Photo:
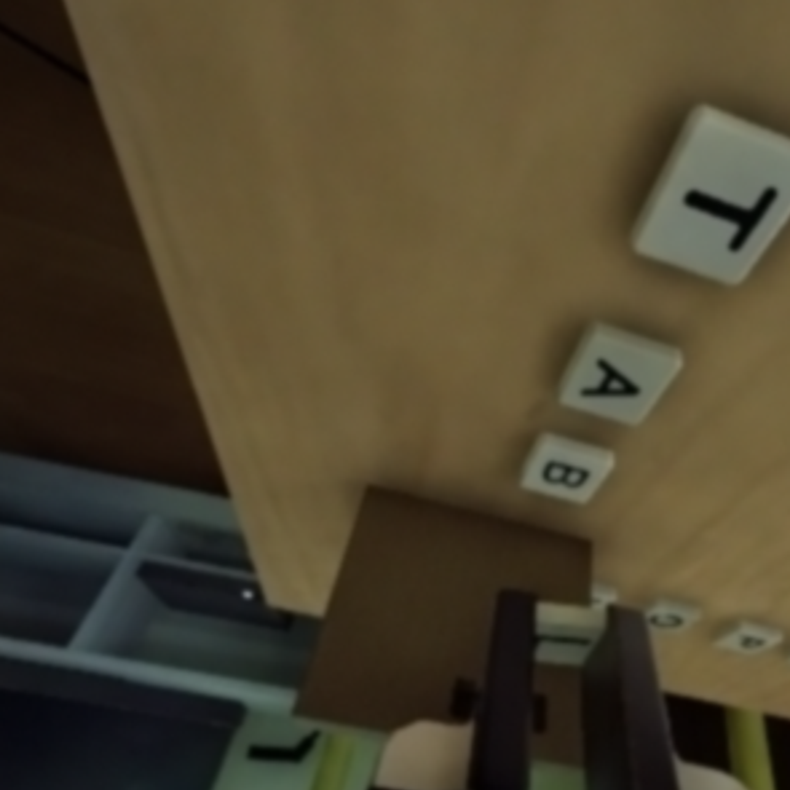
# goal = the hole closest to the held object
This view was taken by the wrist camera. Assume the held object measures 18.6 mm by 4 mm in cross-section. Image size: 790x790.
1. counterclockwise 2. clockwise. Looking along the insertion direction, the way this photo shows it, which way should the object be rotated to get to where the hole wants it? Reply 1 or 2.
2
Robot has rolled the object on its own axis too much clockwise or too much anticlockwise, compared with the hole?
anticlockwise
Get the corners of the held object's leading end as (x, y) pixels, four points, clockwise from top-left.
(503, 640), (590, 648), (591, 667), (502, 659)
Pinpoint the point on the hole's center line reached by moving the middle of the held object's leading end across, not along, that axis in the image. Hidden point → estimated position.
(534, 680)
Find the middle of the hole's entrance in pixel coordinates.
(500, 705)
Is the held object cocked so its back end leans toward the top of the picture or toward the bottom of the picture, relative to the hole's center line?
Up
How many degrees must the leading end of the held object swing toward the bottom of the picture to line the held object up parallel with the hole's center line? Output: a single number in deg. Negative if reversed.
-6
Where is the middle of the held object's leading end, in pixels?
(547, 653)
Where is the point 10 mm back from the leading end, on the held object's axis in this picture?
(558, 634)
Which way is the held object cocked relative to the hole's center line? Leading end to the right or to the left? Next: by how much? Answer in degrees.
Right, 7°
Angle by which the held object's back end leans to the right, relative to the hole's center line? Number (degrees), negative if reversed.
-7
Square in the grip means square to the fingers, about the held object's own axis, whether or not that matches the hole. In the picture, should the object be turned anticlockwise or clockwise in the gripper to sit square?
clockwise
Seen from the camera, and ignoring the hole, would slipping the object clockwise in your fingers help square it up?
Yes
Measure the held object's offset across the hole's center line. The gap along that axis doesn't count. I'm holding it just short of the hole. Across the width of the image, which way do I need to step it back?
To the left.
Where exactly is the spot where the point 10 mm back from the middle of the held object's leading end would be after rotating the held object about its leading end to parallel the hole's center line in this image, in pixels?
(564, 639)
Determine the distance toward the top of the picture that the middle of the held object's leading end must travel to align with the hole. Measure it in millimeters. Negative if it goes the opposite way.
-5.6
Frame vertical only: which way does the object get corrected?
Toward the bottom
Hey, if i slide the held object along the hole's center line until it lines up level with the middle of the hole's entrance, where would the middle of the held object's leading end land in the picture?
(511, 682)
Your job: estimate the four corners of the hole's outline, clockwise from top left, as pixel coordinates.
(455, 677), (547, 695), (544, 734), (449, 716)
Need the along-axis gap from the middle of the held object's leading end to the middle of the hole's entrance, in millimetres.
26.5 mm
